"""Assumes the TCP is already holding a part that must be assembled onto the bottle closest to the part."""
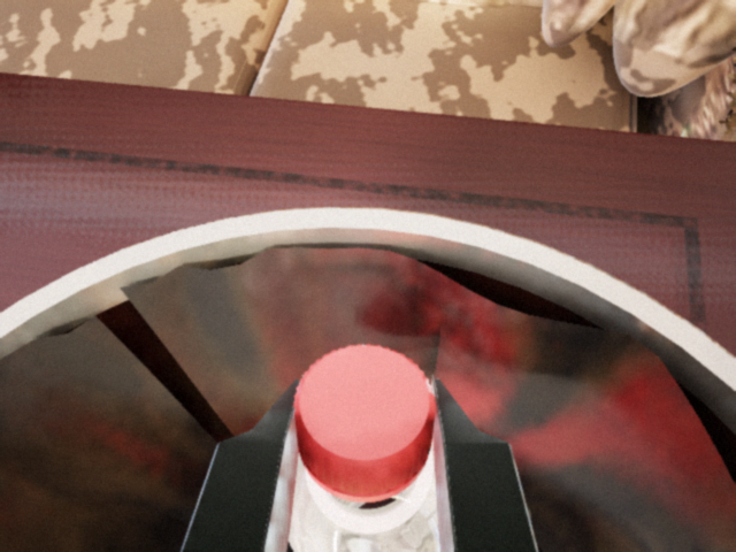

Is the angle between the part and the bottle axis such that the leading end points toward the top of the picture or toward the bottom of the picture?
Down
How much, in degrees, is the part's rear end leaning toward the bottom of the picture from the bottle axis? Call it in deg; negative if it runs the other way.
-11.6
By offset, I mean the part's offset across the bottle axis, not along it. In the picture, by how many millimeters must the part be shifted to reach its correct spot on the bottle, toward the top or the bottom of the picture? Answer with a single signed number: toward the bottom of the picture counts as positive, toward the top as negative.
+2.2 mm
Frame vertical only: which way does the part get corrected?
Toward the bottom
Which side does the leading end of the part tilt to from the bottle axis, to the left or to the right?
Left
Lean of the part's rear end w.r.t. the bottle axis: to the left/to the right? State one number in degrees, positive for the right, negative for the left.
3.1
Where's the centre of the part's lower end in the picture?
(364, 437)
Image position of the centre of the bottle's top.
(368, 463)
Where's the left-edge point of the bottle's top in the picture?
(304, 464)
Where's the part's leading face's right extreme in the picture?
(430, 438)
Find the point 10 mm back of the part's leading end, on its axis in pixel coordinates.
(364, 416)
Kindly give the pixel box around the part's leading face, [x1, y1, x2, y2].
[298, 380, 430, 502]
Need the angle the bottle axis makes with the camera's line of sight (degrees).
13.0
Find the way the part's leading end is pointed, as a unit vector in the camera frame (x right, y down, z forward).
[0.00, 0.65, 0.76]
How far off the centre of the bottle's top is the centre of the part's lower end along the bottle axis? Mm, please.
Unclear when looking along the axis: probably 4 to 22 mm. A side view would settle it.
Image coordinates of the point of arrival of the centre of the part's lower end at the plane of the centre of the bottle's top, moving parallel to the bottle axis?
(368, 454)
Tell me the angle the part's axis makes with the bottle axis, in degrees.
12.0
